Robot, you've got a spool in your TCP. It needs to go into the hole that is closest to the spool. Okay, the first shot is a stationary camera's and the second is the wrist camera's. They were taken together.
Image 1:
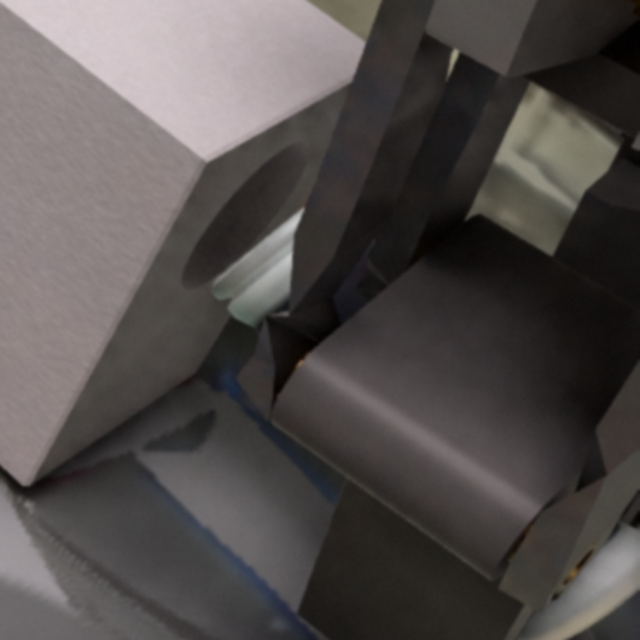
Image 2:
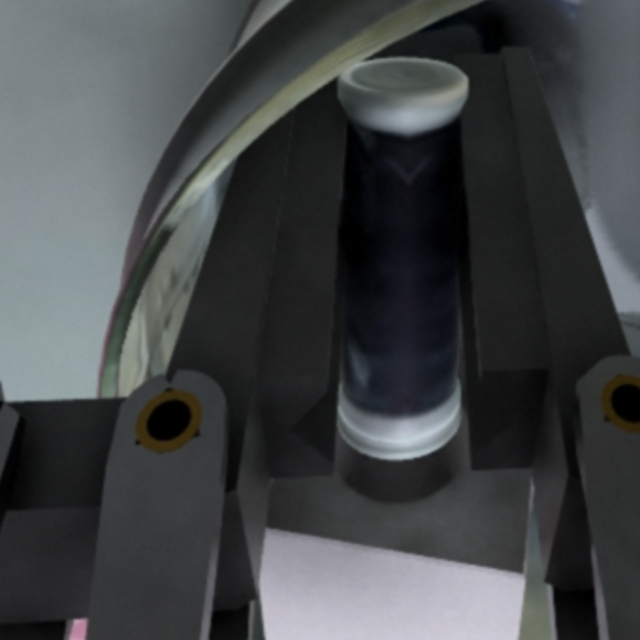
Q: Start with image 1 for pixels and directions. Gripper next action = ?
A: Swing the spool's rear end 11 deg toward the top of the picture and 12 deg nearer to the camera, pivoting on its leading end. Then push it straight in.
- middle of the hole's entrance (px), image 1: (245, 217)
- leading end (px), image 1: (271, 235)
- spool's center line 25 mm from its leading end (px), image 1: (406, 389)
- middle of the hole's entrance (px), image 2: (399, 433)
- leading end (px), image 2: (399, 417)
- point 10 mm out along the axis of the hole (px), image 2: (399, 392)
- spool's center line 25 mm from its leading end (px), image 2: (400, 277)
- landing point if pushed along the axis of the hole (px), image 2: (399, 434)
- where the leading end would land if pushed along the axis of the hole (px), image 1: (246, 216)
